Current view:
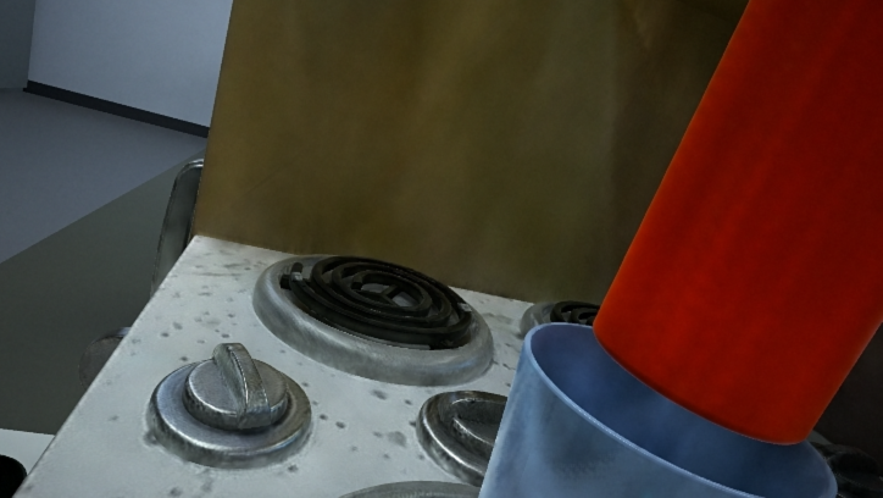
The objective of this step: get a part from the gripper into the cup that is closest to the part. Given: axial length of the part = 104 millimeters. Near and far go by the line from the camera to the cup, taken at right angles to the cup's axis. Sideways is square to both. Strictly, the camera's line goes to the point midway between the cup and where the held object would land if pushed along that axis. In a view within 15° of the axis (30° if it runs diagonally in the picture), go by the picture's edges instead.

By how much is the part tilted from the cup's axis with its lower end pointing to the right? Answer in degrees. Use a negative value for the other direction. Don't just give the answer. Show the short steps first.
Lower end at x=686, y=377
50 mm back along its center line: x=853, y=78
If it were straight, that would be at x=827, y=70
The difference has a component of 28.2 px to the right
At about 8.63 px/mm, that's 28.2 / 8.63 = 3.3 mm
Its upper end leans asin(3.3 / 50) = 4° that way, so its lower end points to the left
=> -4
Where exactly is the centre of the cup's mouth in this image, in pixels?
x=664, y=394
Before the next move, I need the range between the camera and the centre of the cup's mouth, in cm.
9.9 cm
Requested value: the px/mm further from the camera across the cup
2.0
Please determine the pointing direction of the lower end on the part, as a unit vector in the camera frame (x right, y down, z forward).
[-0.34, 0.91, 0.24]
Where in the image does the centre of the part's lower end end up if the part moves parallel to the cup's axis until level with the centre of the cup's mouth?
x=677, y=399
